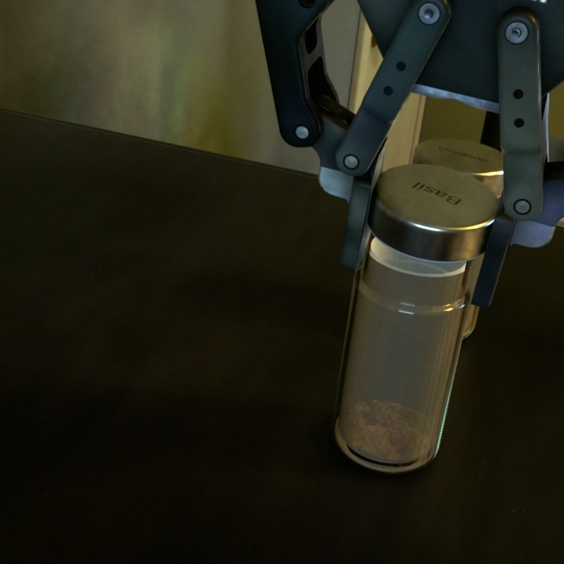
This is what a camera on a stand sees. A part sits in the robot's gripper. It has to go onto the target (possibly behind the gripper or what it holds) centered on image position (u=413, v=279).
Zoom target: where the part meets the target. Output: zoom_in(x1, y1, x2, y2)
zoom_in(310, 160, 540, 390)
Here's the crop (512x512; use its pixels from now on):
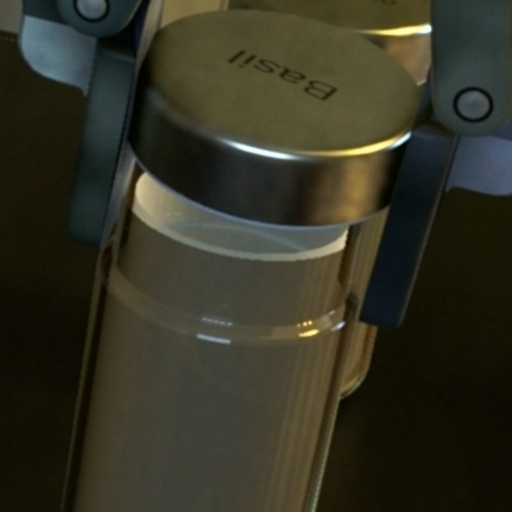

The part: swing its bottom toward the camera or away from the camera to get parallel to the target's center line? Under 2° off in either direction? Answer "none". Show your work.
Bottom at (265, 151)
10 mm back along its center line: (277, 97)
If it were straight, that would be at (275, 93)
The difference has a component of 2.8 px toward the camera
At about 2.5 px/mm, that's 2.8 / 2.5 = 1.1 mm
Its back end leans asin(1.1 / 10) = 6° that way, so its bottom points away from the camera
=> toward

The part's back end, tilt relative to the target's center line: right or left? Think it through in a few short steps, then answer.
Bottom at (265, 151)
10 mm back along its center line: (277, 97)
If it were straight, that would be at (275, 93)
The difference has a component of 2.3 px right
At about 6.54 px/mm, that's 2.3 / 6.54 = 0.4 mm
Its back end leans asin(0.4 / 10) = 2° that way, so its bottom points left
=> right

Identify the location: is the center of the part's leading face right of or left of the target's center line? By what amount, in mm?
right, 2.1 mm

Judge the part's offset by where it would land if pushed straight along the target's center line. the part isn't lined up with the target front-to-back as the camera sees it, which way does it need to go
back, away from the camera

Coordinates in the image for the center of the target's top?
(230, 267)

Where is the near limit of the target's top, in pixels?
(219, 328)

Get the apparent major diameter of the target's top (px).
258 px

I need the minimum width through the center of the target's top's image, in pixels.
117 px

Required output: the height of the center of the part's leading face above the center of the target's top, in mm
26.2 mm
